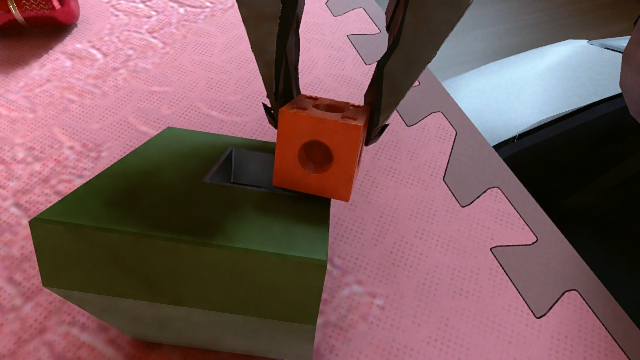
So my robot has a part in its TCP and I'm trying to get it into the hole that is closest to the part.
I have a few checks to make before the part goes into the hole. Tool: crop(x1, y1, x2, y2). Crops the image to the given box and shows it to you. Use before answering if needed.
crop(130, 0, 480, 350)
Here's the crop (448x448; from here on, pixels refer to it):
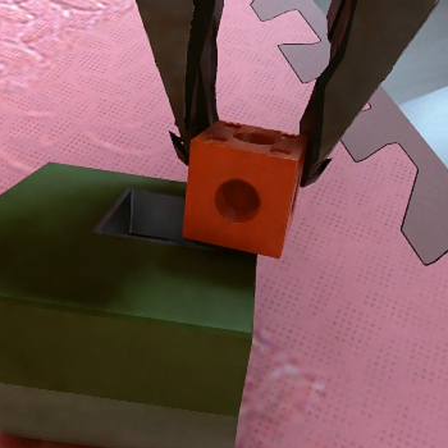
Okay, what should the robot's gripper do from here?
Twist the part 9.4 degrees anticlockwise, as seen from its back end. Move the part 15.5 mm to the left and 7.1 mm further from the camera. Then slide it straight in.
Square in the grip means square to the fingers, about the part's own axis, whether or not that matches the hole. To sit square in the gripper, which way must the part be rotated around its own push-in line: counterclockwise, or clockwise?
It must be rotated counterclockwise, by 9.7 degrees.
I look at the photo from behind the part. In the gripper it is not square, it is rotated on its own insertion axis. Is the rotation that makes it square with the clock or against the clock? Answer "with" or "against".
against
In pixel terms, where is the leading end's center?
(241, 228)
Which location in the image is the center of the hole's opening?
(170, 216)
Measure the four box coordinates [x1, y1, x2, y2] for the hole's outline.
[99, 189, 228, 248]
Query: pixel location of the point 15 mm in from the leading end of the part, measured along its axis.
(251, 161)
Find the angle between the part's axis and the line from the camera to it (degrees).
64.9 degrees
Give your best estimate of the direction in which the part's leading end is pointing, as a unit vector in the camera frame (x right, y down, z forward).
[-0.13, 0.89, 0.43]
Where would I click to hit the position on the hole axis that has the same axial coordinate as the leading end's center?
(171, 207)
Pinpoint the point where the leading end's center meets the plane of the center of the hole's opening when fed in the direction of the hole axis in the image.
(239, 238)
